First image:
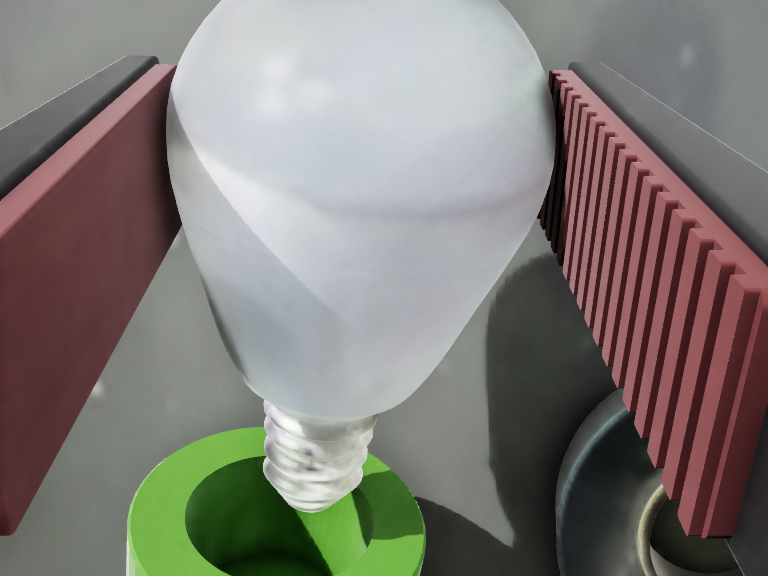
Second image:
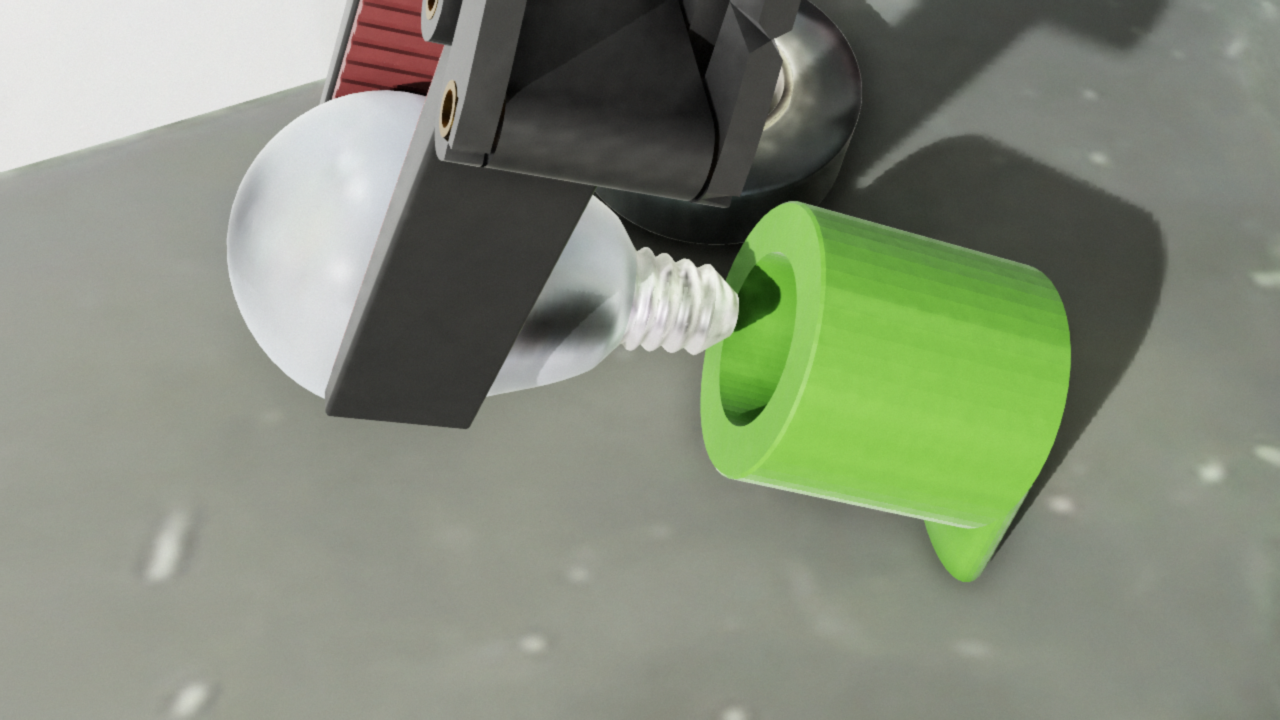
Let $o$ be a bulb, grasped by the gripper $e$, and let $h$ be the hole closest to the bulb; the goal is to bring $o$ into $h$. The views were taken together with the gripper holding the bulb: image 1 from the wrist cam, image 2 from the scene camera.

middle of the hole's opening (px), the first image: (281, 514)
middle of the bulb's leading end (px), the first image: (308, 502)
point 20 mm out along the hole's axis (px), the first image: (293, 418)
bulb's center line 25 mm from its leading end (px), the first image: (326, 371)
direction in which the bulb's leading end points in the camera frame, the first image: [-0.15, 0.92, 0.37]
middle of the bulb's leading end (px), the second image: (737, 315)
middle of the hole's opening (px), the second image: (756, 338)
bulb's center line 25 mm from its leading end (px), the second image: (600, 291)
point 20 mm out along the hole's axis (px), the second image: (650, 312)
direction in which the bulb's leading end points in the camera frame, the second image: [0.96, 0.16, 0.24]
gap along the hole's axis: 3 mm
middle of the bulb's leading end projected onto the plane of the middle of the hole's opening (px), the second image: (754, 320)
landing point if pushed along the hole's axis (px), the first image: (306, 518)
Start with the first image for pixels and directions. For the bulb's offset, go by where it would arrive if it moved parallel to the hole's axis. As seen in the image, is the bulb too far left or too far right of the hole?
Too far right
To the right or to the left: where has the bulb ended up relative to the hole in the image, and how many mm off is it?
To the right, 4 mm
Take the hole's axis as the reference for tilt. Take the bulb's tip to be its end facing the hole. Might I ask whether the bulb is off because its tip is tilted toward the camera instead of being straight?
Yes
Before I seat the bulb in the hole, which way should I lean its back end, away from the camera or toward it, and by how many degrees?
Toward the camera, by 4.8 degrees.
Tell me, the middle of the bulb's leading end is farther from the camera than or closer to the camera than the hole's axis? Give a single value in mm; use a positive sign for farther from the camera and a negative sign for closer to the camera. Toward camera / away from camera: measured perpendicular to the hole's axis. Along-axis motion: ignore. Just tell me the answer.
0
